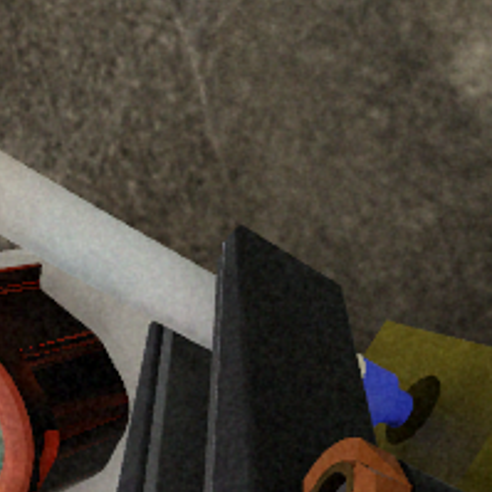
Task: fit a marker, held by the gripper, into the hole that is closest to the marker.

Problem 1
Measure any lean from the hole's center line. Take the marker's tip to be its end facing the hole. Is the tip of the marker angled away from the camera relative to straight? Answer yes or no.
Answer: yes
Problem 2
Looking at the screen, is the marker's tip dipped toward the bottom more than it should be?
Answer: No
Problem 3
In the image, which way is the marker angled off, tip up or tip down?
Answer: Tip up
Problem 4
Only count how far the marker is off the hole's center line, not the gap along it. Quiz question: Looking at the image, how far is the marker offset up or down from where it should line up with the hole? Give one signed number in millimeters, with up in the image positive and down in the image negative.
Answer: -1.4 mm
